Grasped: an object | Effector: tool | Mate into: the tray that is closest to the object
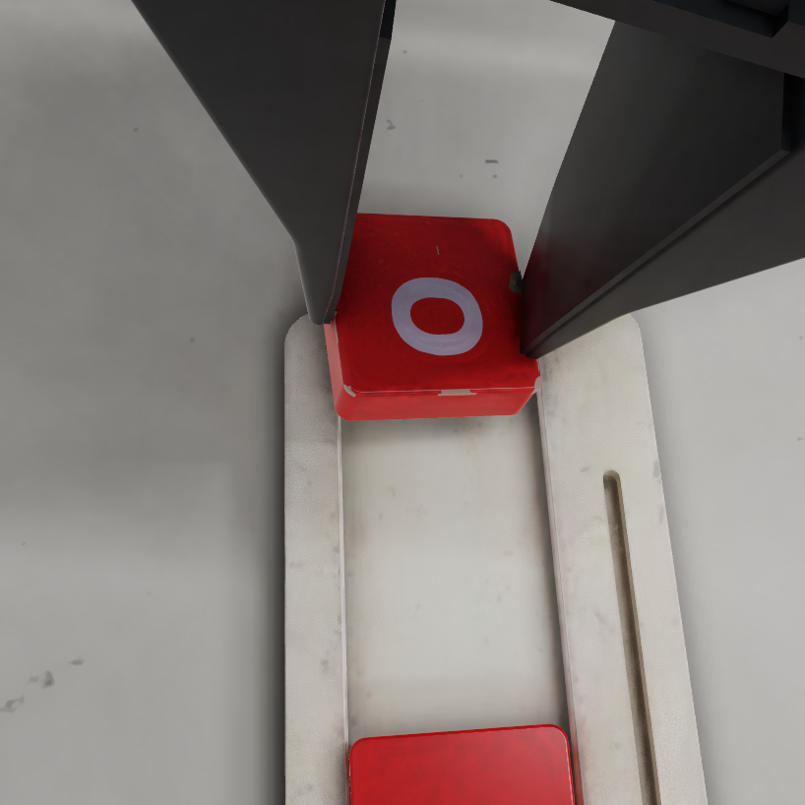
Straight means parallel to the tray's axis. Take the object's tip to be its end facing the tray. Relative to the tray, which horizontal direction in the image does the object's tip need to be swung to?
Right
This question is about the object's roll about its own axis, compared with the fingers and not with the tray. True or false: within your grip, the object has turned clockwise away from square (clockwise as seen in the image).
False
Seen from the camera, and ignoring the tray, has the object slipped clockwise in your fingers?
No
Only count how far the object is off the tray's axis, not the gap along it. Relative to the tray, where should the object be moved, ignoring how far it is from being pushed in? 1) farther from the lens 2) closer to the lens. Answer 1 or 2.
2
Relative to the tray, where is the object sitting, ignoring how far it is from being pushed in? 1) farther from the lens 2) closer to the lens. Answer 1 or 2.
1
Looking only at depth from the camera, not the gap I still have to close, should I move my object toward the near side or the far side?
Toward the near side.
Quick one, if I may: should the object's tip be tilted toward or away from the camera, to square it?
Away
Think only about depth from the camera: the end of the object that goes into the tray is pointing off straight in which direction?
Toward the camera
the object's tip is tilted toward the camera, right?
yes
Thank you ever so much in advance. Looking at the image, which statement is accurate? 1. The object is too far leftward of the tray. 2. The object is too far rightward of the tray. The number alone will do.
1
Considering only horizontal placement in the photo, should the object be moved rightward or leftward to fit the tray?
It should be moved rightward.
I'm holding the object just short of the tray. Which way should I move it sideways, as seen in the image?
Right.
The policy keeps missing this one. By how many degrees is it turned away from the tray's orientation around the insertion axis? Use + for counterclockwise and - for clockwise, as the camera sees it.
6°
